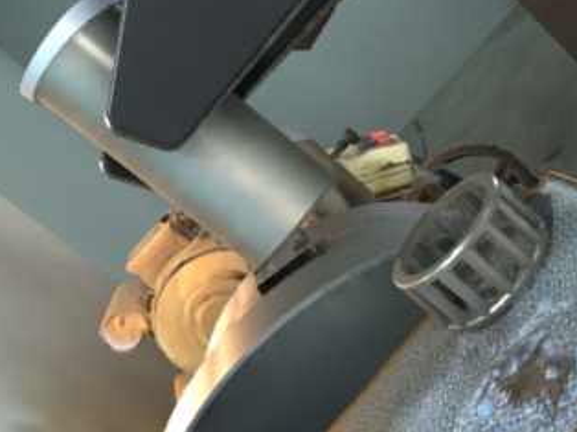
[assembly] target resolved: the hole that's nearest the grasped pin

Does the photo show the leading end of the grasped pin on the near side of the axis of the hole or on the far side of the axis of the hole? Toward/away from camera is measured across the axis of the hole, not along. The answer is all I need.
far side

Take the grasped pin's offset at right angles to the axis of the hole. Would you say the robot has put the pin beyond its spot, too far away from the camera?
Yes

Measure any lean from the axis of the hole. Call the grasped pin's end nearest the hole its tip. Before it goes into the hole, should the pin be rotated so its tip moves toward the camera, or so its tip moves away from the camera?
It should be rotated so its tip moves away from the camera.

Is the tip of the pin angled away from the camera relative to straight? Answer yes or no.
no
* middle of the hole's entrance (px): [442, 227]
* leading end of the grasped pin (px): [298, 223]
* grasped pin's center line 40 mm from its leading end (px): [99, 65]
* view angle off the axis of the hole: 70 degrees
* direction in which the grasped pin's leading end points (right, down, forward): [0.76, 0.64, 0.15]
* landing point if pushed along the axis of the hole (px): [377, 288]
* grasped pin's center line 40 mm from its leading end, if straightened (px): [96, 57]
